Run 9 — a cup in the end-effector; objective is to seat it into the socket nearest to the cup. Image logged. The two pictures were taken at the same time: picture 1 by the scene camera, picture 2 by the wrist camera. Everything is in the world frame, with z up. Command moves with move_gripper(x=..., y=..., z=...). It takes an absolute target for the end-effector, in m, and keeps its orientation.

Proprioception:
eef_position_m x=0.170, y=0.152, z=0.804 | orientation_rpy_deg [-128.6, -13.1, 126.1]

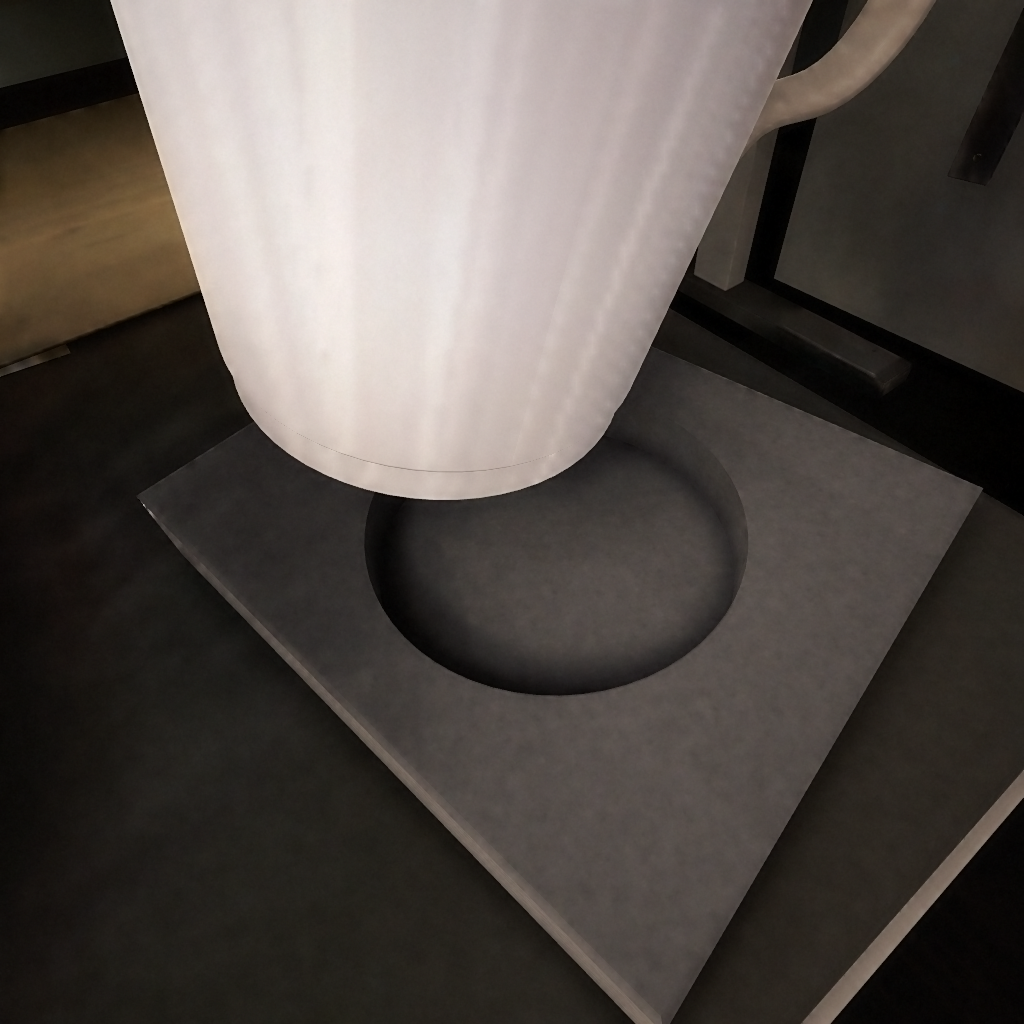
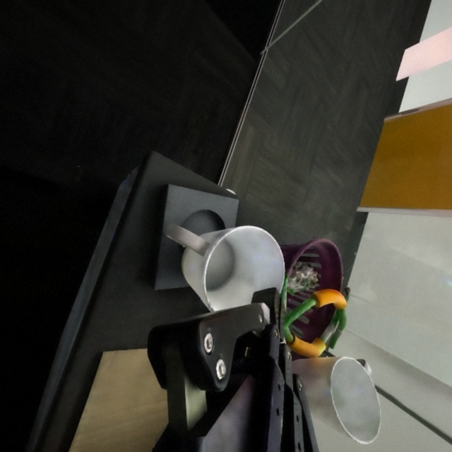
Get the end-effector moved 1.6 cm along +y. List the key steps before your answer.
Now at x=0.170, y=0.152, z=0.804
Move by x=0.000, y=0.016, z=0.000
x: 0.170 + 0.000 = 0.170
y: 0.152 + 0.016 = 0.168
z: 0.804 + 0.000 = 0.804
Answer: move_gripper(x=0.170, y=0.168, z=0.804)
